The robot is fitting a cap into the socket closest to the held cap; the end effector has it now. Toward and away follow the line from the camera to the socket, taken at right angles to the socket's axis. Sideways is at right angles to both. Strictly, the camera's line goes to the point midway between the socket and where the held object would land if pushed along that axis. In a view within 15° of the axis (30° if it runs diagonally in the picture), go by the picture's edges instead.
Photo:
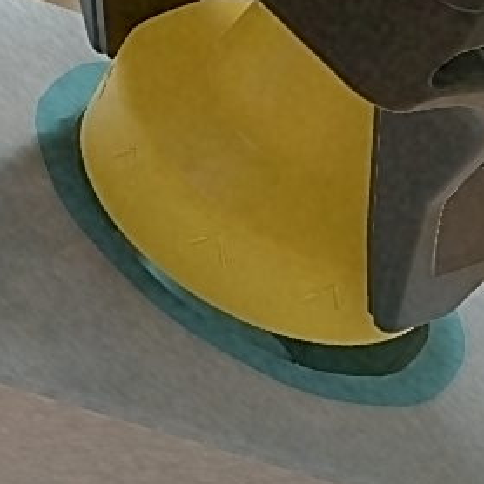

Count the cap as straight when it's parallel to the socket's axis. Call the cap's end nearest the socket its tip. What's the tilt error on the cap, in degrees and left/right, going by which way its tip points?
4° right

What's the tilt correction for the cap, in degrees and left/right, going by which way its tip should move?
4° left
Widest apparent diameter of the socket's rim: 415 px
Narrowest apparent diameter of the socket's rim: 188 px
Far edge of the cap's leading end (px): [323, 114]
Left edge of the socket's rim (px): [82, 109]

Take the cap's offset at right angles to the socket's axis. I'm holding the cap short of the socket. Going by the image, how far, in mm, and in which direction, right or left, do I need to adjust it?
0.8 mm, right

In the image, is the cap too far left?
Yes
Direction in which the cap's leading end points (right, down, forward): [-0.40, 0.71, 0.58]
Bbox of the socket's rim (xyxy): [73, 90, 427, 376]

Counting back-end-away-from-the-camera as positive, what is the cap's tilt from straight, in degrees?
-7 degrees

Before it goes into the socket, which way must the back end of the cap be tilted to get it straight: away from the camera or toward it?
The back end must be tilted 7° away from the camera.
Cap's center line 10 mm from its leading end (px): [304, 132]
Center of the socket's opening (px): [252, 230]
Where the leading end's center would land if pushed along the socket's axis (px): [245, 226]
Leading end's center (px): [261, 203]
